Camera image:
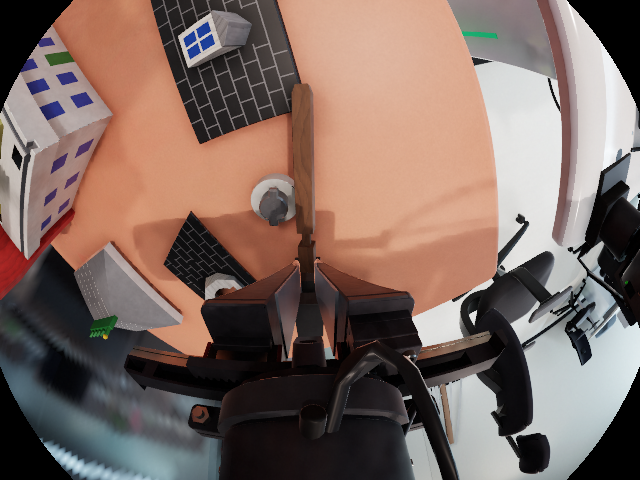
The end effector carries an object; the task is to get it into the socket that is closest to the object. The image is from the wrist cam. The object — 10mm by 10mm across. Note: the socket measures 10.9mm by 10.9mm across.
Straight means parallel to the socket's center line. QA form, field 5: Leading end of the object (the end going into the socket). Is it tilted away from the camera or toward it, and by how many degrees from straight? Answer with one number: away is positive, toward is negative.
-10.1°
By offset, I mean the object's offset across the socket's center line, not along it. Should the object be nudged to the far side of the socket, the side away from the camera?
No
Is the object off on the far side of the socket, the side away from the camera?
Yes
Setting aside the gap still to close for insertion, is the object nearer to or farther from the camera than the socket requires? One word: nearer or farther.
farther
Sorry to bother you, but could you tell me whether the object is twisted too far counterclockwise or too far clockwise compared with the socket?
Clockwise
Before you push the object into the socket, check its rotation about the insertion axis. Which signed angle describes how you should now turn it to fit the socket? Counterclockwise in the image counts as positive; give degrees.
+10.3°
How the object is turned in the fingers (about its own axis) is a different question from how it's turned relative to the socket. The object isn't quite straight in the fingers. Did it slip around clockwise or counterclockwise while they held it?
It slipped around clockwise, 10.9 degrees.
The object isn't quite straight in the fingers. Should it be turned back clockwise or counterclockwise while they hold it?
It should be turned back counterclockwise, 10.9 degrees.
